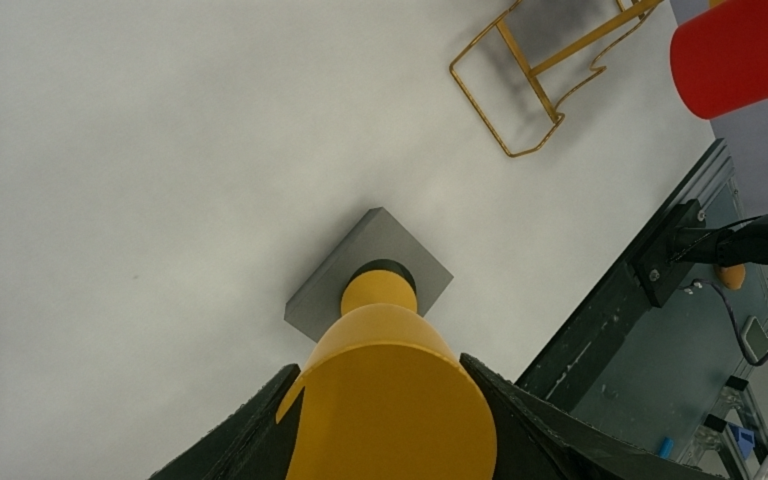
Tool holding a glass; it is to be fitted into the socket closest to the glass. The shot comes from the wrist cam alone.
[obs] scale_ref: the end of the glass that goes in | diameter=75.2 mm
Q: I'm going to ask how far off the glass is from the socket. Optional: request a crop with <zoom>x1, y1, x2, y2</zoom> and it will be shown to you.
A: <zoom>210, 40, 650, 480</zoom>
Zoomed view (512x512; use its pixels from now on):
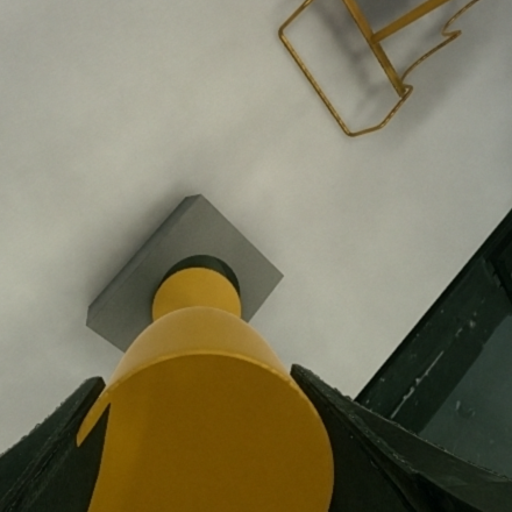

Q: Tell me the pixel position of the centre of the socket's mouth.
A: (200, 298)

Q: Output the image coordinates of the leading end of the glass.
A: (196, 311)

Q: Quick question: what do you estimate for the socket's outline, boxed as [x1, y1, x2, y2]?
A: [156, 255, 240, 342]

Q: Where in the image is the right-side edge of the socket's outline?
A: (240, 294)

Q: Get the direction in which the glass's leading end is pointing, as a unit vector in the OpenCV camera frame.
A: [-0.03, -0.06, 1.00]

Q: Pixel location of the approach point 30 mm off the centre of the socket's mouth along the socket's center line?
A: (211, 308)

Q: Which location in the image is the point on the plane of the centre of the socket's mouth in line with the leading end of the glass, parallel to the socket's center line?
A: (192, 306)

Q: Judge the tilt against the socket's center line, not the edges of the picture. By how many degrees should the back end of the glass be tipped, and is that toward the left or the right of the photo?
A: 17°, toward the right.

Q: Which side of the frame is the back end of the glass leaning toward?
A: Left

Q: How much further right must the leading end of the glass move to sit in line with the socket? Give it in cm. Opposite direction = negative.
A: 0.76

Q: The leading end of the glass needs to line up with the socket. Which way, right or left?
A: right

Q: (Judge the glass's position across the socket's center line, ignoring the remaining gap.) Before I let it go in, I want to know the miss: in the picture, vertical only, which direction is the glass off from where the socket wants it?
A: Down
